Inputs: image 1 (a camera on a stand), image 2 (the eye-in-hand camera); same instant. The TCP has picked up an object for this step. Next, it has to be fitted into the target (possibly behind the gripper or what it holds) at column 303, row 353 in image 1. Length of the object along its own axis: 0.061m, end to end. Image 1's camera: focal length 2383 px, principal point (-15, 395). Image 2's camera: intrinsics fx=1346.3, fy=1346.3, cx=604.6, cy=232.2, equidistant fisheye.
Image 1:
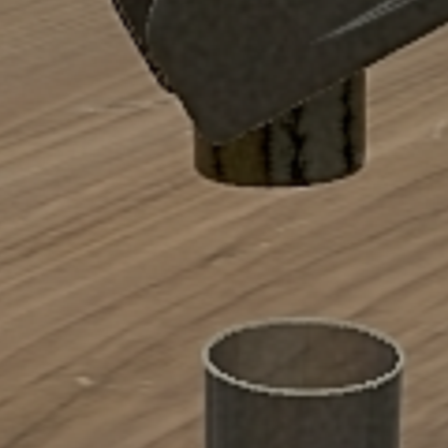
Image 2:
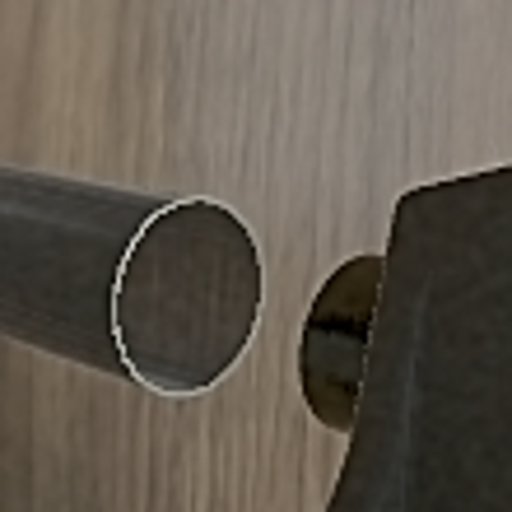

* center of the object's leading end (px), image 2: (355, 342)
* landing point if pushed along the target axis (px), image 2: (223, 309)
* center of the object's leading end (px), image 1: (279, 168)
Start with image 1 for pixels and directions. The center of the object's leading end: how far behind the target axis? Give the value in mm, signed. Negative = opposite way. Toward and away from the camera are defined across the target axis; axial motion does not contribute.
3
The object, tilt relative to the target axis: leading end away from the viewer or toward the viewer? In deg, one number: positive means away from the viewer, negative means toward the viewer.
-3
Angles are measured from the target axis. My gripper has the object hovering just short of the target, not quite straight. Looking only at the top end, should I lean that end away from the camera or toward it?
Toward the camera.
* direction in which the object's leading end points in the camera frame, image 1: [0.06, 0.94, 0.34]
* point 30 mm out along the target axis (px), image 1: (309, 41)
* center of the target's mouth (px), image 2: (193, 298)
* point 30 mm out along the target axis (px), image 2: (444, 360)
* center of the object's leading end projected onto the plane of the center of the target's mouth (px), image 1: (276, 340)
